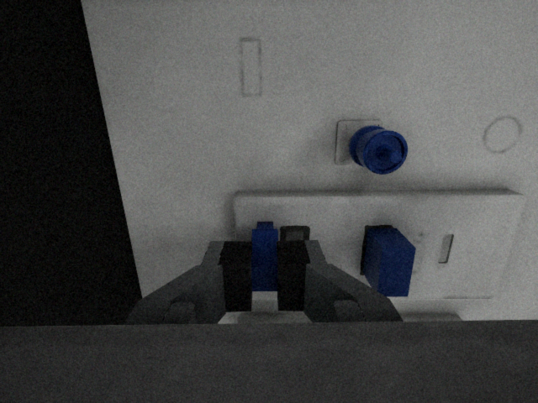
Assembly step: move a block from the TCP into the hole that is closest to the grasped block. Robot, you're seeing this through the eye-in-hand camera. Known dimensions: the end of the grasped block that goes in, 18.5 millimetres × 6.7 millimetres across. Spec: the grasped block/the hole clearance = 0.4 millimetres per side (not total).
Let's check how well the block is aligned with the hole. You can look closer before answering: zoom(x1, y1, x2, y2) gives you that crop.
zoom(190, 180, 340, 330)
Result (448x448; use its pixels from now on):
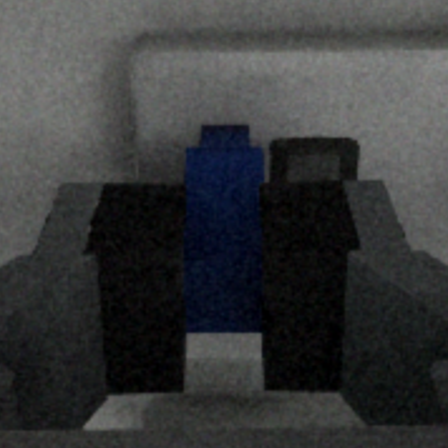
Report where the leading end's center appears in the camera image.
(224, 183)
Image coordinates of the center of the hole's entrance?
(312, 214)
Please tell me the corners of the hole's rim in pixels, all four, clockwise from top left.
(287, 154), (340, 153), (337, 272), (286, 272)
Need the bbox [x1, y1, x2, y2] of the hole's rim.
[286, 153, 340, 272]
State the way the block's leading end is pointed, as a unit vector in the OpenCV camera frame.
[-0.01, -0.35, 0.94]
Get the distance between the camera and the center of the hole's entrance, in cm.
11.9 cm
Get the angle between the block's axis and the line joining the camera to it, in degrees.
29 degrees
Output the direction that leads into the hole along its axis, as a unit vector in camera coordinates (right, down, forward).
[0.01, -0.33, 0.94]
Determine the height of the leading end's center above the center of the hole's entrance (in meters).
0.0005 m
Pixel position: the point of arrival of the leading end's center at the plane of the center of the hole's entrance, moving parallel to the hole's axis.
(225, 181)
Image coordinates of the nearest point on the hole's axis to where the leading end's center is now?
(313, 216)
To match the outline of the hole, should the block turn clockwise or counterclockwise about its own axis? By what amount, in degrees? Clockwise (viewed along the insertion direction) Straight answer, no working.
counterclockwise, 1 degree
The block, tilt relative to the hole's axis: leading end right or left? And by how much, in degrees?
left, 1 degree
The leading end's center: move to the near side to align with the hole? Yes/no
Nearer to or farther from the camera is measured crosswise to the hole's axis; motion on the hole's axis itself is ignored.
no
